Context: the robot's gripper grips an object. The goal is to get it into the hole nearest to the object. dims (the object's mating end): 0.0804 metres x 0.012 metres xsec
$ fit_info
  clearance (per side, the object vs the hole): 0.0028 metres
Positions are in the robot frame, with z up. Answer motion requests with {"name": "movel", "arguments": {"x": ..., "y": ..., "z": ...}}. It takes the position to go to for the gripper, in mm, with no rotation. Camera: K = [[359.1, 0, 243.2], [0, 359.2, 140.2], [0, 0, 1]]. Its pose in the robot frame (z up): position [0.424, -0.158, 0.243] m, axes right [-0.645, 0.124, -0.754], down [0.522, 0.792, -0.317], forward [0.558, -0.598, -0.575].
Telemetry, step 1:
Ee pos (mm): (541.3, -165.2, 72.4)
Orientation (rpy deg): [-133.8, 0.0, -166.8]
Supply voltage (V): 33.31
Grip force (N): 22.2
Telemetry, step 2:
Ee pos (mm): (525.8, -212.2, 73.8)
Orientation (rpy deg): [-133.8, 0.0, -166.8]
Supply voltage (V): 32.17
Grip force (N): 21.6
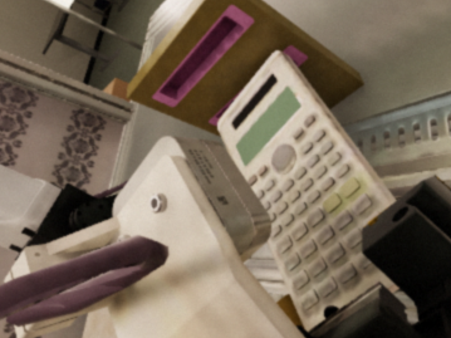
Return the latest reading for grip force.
21.6 N
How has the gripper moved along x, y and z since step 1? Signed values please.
(-15.5, -47.0, 1.4)
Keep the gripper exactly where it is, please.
{"name": "movel", "arguments": {"x": 525.8, "y": -212.2, "z": 73.8}}
